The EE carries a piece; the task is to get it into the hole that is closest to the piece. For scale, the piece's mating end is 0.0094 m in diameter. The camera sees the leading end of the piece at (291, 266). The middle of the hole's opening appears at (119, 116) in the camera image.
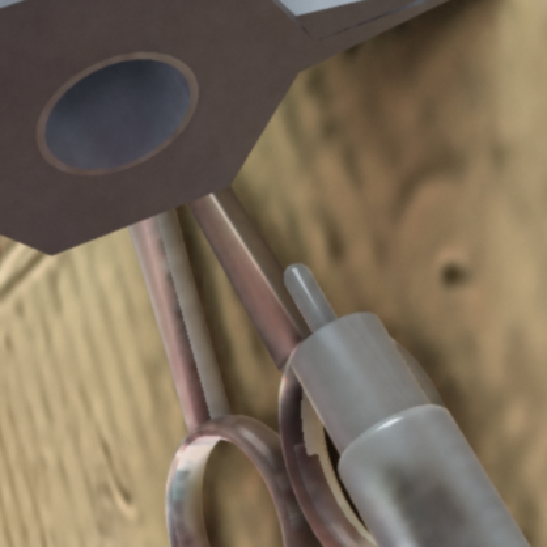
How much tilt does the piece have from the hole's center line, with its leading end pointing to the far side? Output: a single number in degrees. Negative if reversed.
0
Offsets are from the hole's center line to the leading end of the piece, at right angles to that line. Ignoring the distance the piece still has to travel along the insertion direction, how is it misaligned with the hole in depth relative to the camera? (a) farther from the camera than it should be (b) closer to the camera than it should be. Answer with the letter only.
a
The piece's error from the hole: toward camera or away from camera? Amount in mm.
Away from camera, 3.1 mm.
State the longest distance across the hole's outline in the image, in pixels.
154 px
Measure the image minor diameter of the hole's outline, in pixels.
97 px
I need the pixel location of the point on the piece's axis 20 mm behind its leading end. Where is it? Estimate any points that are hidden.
(412, 478)
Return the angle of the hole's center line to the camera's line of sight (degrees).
52°
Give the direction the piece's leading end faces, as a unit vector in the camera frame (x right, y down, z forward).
[-0.43, -0.78, 0.45]
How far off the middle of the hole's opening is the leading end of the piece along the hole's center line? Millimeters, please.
18.9 mm
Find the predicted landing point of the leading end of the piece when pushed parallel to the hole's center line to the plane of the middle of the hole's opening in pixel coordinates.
(199, 99)
